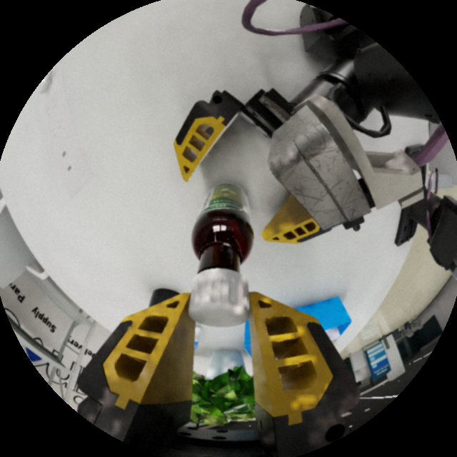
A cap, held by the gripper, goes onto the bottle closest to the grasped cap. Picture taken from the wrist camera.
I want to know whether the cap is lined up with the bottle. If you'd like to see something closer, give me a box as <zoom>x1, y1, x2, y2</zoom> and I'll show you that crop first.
<zoom>180, 230, 290, 340</zoom>
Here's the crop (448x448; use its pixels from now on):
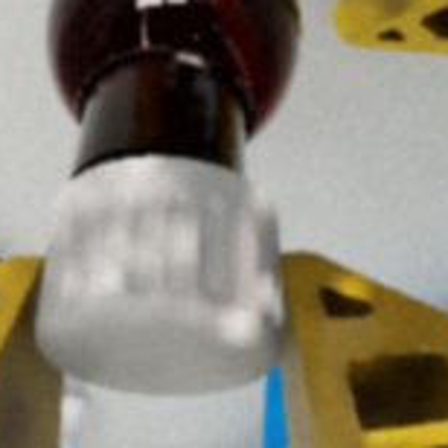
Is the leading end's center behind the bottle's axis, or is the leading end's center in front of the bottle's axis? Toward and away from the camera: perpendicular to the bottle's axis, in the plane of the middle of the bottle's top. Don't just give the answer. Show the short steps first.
Leading end at (166, 224), bottle at (155, 209)
Gap along the axis ≈ 4.8 mm
Pushed straight on, it lands at (168, 196)
Its miss has a component of 13.5 px toward the viewer
Scale that way ≈ 4.5 px/mm
Offset = 13.5 / 4.5 = 3.0 mm
Final answer: In front
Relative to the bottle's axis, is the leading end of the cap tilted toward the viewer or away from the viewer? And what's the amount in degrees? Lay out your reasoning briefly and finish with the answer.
If it were straight, the cap would be seen about 52° from end-on
It's seen about 58° from end-on
Its rear end leans 58 - 52 = 6° away from the viewer, so its leading end points toward the viewer
Final answer: Toward, 6°
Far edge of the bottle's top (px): (151, 260)
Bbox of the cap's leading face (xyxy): [54, 155, 279, 276]
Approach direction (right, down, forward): [0.03, -0.54, 0.84]
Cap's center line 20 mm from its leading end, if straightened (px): (155, 357)
